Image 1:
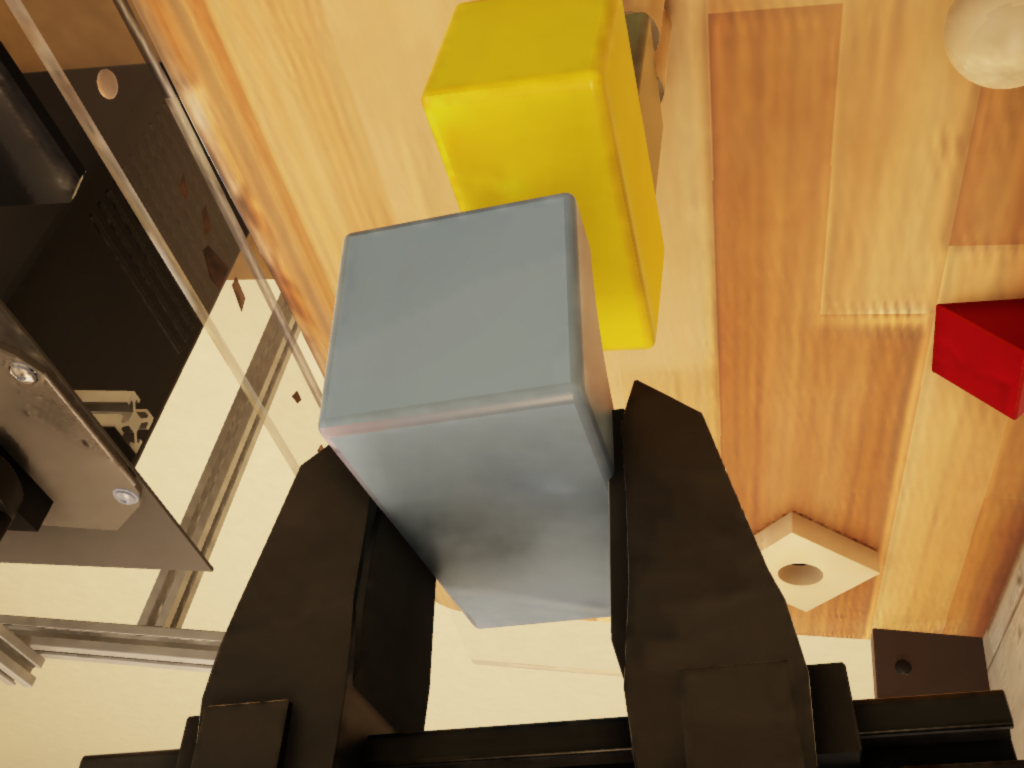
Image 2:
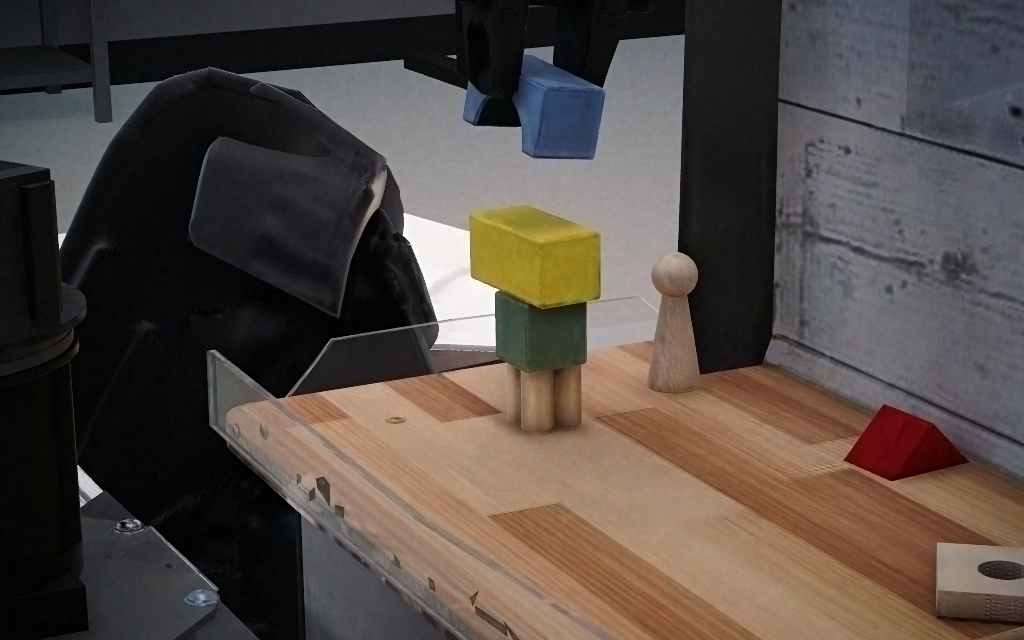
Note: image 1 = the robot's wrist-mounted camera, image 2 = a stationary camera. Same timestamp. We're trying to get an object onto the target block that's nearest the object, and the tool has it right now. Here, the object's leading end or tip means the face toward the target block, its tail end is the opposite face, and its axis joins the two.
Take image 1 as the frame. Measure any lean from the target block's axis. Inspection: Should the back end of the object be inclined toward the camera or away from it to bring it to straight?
The back end should be inclined 3° toward the camera.
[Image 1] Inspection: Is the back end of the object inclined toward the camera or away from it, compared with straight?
The back end is inclined 3° away from the camera.
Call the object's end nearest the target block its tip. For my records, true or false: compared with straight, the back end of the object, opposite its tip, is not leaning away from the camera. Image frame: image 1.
False
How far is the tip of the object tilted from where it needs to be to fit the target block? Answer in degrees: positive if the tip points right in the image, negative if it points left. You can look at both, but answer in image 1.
-10°
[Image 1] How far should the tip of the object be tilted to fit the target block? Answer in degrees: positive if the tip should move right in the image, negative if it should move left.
+10°
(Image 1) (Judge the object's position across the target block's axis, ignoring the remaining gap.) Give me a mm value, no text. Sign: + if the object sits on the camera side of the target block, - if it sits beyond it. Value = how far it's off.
7.6
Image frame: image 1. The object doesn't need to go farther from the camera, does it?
Yes, it does.
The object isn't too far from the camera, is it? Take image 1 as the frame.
No, it isn't.
